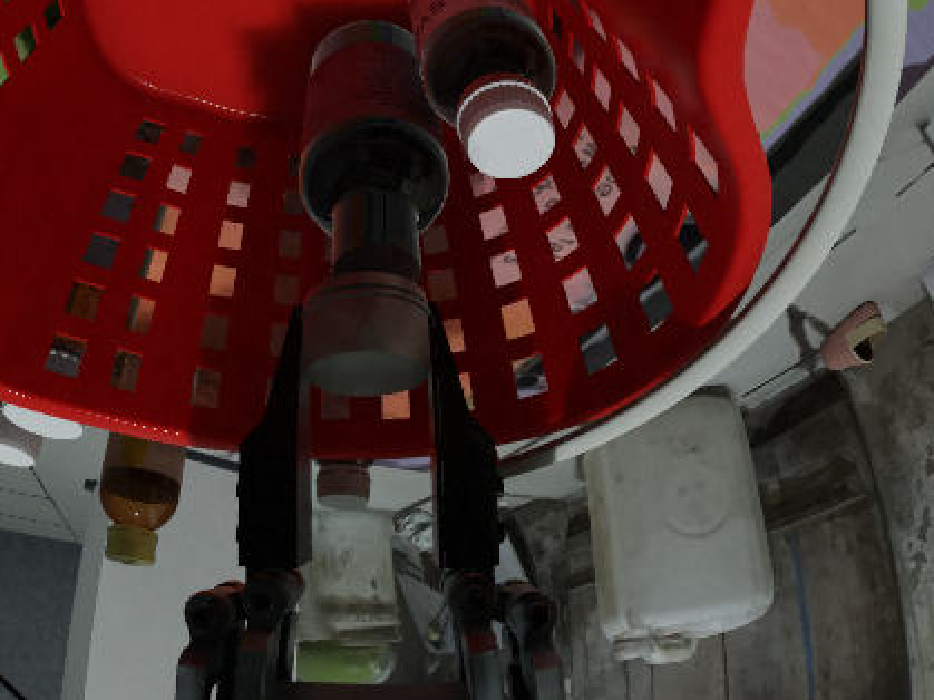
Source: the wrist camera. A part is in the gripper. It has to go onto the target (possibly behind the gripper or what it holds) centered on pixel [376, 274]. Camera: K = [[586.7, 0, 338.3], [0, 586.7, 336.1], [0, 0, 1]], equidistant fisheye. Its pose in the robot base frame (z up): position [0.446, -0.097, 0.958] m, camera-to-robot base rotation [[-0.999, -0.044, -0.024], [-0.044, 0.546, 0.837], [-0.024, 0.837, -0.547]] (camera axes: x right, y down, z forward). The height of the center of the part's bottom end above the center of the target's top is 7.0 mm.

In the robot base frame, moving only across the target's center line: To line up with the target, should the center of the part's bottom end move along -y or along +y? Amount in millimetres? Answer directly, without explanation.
-y, 1.7 mm
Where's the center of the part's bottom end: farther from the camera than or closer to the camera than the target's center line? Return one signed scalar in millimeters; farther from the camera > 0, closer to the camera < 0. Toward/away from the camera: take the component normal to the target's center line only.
1.5
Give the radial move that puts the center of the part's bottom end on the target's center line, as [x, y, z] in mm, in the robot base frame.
[-2.3, -1.7, 0.0]
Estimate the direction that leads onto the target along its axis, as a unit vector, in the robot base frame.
[0.00, 0.00, -1.00]
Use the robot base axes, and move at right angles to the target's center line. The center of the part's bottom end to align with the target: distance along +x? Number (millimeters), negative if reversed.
-2.3
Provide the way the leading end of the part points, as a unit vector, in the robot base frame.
[0.02, -0.14, -0.99]
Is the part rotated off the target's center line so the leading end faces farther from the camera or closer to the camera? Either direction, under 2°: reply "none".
closer
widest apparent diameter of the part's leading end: 122 px
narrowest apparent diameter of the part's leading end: 58 px
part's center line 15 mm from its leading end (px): (366, 360)
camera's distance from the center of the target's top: 14.2 cm
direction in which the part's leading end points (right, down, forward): [0.01, -0.90, 0.43]
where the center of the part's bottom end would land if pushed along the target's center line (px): (365, 278)
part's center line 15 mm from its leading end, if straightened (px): (365, 356)
